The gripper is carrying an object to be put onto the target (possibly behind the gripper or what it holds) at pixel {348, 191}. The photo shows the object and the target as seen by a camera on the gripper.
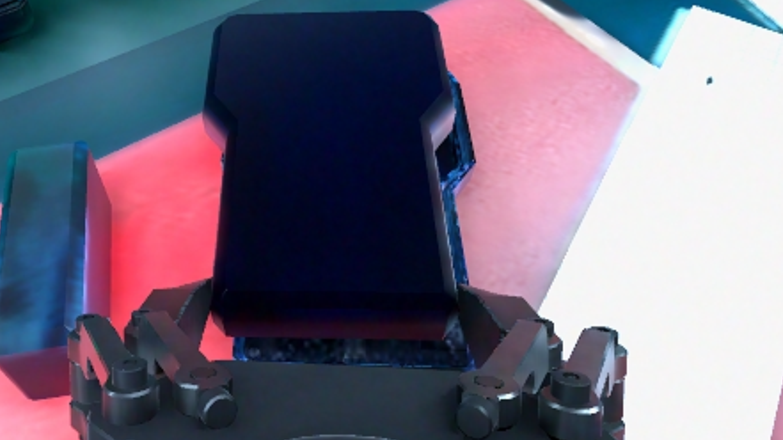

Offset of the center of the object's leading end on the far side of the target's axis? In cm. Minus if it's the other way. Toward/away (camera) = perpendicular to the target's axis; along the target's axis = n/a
+0.7
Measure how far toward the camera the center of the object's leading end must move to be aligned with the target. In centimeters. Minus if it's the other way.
+0.7
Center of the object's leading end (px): (327, 165)
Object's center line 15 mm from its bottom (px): (327, 142)
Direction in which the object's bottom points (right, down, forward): [0.07, 0.65, 0.76]
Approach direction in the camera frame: [0.06, 0.65, 0.76]
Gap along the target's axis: 0.6 cm
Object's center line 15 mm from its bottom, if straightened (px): (328, 142)
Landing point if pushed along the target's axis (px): (327, 175)
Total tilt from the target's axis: 1°
